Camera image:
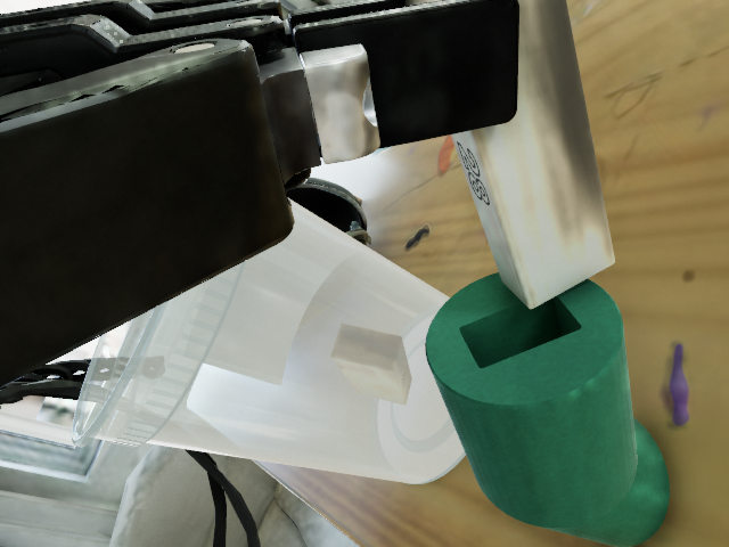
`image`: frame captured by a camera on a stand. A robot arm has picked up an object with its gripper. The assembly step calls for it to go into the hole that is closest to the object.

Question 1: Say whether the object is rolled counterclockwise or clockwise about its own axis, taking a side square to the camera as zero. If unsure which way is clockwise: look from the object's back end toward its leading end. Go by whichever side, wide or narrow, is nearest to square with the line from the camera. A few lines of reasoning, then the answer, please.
Across its leading end, its midline runs from [515, 296] to [598, 250]
Square to the camera, that would run from [509, 284] to [607, 261]
So it's rolled about 24° counterclockwise
=> counterclockwise

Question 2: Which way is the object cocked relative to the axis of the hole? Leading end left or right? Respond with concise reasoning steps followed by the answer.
Leading end at [556, 273]
30 mm back along its center line: [530, 176]
If it were straight, that would be at [537, 173]
The difference has a component of 7.7 px left
At about 4.65 px/mm, that's 7.7 / 4.65 = 1.7 mm
Its back end leans asin(1.7 / 30) = 3° that way, so its leading end points right
=> right

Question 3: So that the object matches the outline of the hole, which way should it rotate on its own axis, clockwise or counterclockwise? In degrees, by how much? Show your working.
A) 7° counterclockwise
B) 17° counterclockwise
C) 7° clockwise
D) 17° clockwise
Across its leading end, its midline runs from [515, 296] to [598, 250]
Matched to the hole, that would run from [512, 293] to [601, 253]
So it's rolled about 7° counterclockwise
=> C

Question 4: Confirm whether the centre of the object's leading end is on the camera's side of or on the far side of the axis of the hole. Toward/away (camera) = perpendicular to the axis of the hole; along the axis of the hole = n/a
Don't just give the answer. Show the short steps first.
Leading end at [556, 273], hole at [517, 327]
Gap along the axis ≈ 1.3 mm
Pushed straight in, it lands at [557, 277]
Its miss has a component of 42.2 px away from the camera
Scale that way ≈ 2.7 px/mm
Offset = 42.2 / 2.7 = 15.6 mm
=> far side

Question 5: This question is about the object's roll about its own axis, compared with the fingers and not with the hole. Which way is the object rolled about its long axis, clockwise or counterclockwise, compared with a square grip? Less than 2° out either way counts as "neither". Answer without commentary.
counterclockwise

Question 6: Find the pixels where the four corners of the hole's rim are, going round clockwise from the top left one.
[458, 328], [551, 289], [583, 327], [479, 369]

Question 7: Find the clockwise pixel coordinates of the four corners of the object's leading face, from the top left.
[501, 282], [580, 238], [617, 263], [530, 311]

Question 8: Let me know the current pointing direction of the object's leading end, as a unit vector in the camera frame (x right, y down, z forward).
[0.39, 0.73, 0.55]

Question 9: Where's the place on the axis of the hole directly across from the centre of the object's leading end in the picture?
[516, 324]
